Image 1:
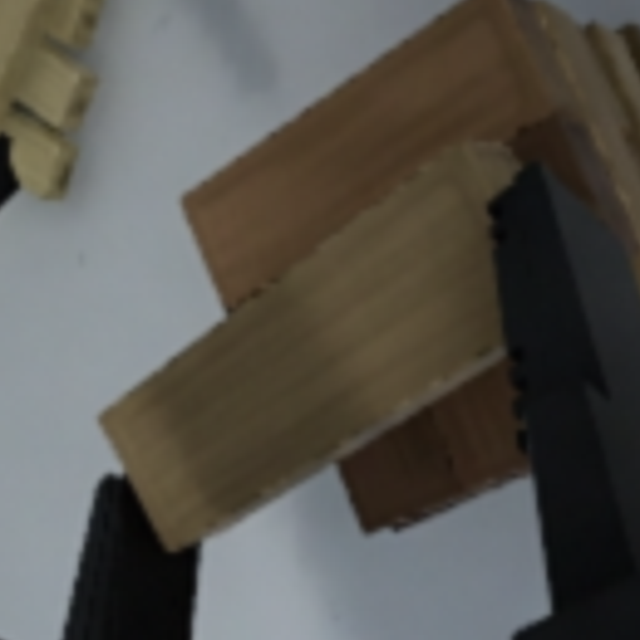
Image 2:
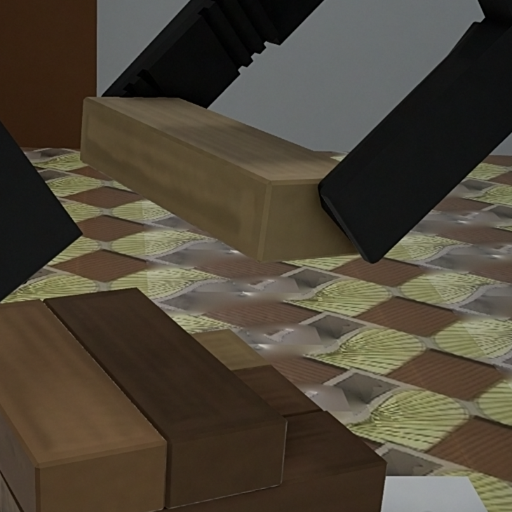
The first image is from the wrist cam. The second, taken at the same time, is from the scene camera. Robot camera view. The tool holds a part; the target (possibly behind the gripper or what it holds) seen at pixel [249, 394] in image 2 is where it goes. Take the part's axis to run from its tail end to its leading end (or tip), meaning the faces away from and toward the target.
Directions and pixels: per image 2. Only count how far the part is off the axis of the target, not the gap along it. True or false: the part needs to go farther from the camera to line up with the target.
True

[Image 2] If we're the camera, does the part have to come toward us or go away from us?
away from us

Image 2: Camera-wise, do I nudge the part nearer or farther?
farther

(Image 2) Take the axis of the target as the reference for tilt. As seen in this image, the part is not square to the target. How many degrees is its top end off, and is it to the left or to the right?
3 degrees, to the right

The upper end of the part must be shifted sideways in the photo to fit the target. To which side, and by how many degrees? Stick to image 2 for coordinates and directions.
Left, 3°

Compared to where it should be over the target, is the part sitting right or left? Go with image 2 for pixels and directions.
left

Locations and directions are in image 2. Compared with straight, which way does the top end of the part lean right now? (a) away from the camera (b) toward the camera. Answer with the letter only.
a

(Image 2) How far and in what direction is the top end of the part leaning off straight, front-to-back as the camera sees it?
2° away from the camera
